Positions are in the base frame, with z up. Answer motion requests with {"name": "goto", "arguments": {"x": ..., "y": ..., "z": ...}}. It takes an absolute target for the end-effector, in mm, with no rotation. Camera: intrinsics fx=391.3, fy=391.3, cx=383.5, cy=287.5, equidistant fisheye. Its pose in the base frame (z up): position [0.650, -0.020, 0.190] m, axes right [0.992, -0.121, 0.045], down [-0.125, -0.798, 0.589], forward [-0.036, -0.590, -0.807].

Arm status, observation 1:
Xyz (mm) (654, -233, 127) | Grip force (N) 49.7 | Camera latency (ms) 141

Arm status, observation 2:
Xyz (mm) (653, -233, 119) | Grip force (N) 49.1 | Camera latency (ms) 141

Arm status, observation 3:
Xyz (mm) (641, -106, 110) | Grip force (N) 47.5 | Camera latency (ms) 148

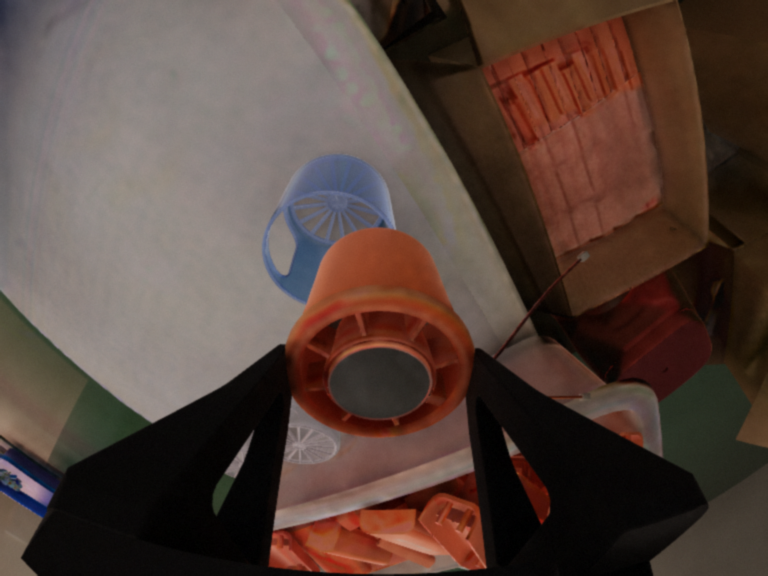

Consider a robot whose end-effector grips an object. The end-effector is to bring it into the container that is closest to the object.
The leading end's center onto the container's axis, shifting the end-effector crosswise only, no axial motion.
{"name": "goto", "arguments": {"x": 624, "y": -93, "z": 110}}
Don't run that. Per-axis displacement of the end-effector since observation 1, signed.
(-13, 127, -17)
